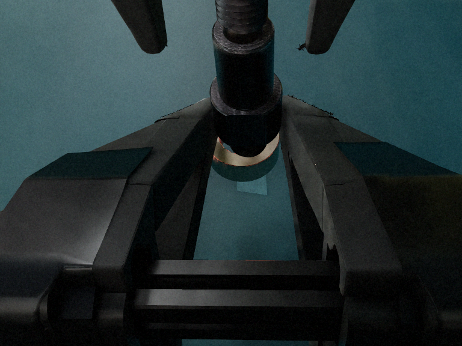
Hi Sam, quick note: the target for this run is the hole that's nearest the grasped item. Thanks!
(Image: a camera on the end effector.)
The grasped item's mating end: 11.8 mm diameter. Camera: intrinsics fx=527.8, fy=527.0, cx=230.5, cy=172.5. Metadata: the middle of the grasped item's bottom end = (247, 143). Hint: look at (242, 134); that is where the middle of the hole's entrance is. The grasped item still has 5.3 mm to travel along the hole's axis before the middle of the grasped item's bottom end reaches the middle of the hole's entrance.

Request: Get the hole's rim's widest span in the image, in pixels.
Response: 46

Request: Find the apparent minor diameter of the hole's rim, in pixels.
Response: 38

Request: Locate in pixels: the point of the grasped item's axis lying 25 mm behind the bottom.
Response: (245, 93)

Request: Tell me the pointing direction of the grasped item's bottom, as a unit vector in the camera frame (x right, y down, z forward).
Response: [0.05, 0.51, 0.86]

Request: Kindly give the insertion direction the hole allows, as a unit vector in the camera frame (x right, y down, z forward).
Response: [0.05, 0.51, 0.86]

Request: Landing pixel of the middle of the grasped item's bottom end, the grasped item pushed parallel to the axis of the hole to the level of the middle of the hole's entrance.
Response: (248, 152)

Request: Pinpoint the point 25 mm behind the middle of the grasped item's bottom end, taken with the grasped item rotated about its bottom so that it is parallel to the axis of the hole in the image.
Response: (245, 93)

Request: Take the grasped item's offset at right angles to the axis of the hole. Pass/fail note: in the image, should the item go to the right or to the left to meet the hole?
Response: To the left

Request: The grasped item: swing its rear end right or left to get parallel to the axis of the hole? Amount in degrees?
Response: 0 deg

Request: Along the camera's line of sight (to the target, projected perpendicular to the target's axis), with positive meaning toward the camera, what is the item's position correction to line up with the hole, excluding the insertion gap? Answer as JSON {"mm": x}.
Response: {"mm": -7.4}
